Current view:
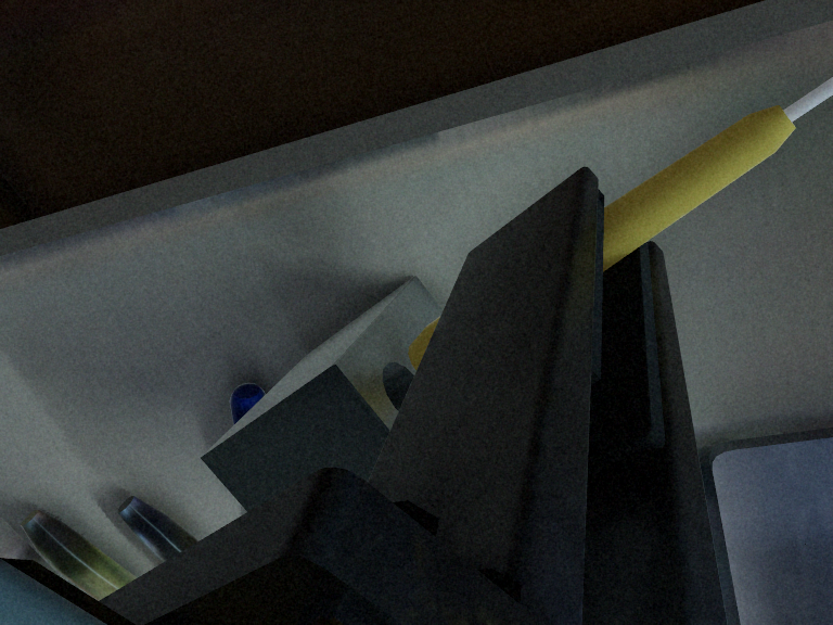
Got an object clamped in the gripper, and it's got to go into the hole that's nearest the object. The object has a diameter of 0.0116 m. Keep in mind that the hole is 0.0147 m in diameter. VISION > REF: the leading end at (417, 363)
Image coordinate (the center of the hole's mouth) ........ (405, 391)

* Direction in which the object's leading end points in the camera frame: [-0.67, 0.49, 0.55]
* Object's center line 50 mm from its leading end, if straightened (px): (611, 239)
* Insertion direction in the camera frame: [-0.73, 0.51, 0.45]

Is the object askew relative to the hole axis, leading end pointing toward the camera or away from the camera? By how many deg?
Away, 7°

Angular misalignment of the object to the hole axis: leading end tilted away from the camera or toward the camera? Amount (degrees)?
Away, 7°
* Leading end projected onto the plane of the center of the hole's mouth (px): (404, 372)

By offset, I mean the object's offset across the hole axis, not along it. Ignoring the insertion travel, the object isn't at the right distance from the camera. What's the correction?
Bring it closer to the camera.

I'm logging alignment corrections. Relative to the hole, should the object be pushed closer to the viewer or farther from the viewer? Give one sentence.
It should be pushed closer to the viewer.
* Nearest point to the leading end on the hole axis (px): (419, 382)

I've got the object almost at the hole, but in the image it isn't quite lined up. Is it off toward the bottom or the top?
top
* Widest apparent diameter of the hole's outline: 66 px
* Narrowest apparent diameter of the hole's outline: 34 px
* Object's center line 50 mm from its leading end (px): (601, 239)
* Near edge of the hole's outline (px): (390, 401)
